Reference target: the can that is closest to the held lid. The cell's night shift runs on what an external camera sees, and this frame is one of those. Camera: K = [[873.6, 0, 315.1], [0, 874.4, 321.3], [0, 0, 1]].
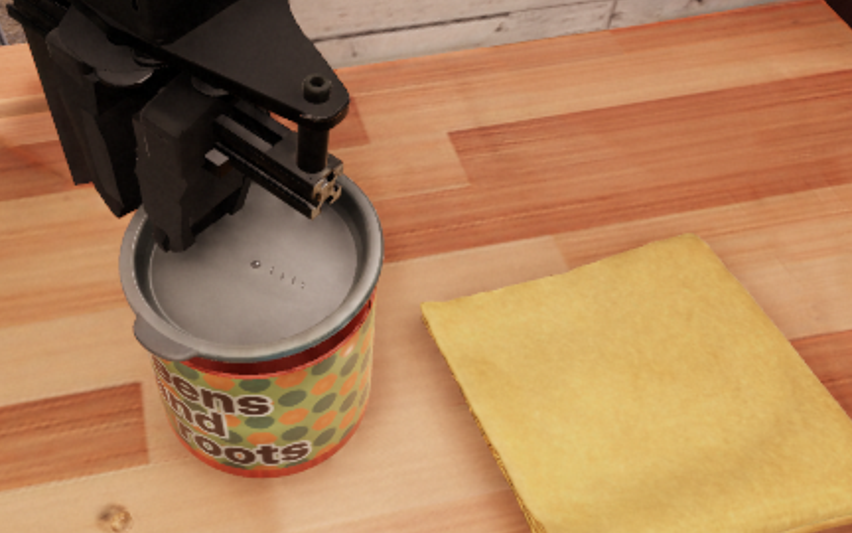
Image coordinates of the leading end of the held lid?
(253, 261)
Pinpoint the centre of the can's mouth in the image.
(254, 276)
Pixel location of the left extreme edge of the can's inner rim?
(135, 288)
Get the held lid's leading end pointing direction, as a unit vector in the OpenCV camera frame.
[0.06, 0.56, 0.83]
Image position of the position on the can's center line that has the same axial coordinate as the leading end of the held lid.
(253, 262)
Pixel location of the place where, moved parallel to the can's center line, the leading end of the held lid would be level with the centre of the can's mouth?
(255, 275)
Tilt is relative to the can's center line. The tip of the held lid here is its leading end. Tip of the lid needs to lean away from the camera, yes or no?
No
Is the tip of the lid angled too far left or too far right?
Too far right
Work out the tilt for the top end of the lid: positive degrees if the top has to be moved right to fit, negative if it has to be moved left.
+3°
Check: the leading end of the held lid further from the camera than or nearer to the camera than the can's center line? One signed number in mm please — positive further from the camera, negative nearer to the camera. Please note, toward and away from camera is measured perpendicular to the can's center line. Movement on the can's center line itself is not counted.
0.1
